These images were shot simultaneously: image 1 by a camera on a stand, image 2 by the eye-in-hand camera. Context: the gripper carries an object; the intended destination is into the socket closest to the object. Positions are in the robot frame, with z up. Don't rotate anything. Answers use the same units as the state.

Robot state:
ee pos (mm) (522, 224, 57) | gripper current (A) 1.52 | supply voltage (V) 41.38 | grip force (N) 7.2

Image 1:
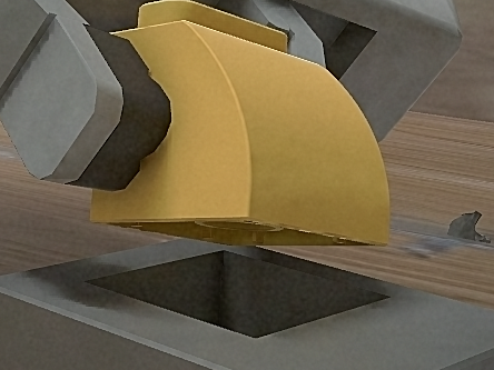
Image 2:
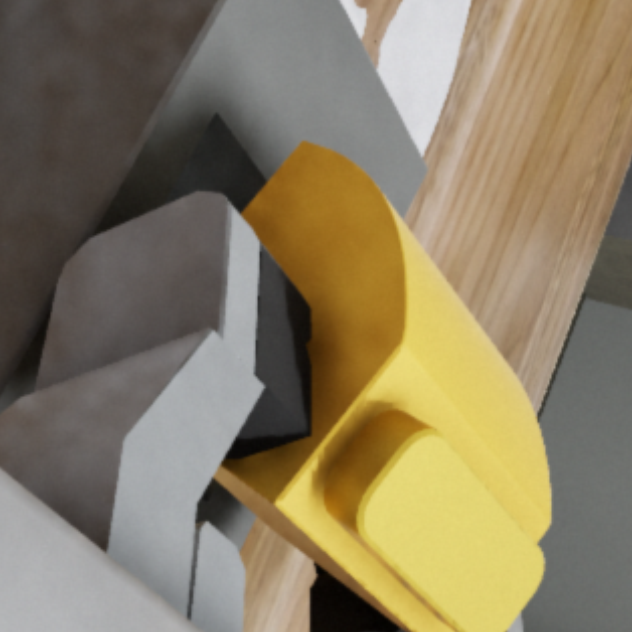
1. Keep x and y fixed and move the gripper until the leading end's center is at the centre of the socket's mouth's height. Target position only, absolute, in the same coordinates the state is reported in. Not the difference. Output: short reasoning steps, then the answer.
Now at (522, 224, 57)
Move by (0, 0, -9)
x: 522 + 0 = 522
y: 224 + 0 = 224
z: 57 - 9 = 48
Answer: (522, 224, 48)
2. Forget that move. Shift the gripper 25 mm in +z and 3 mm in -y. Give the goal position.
(522, 221, 82)
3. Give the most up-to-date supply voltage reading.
41.38 V
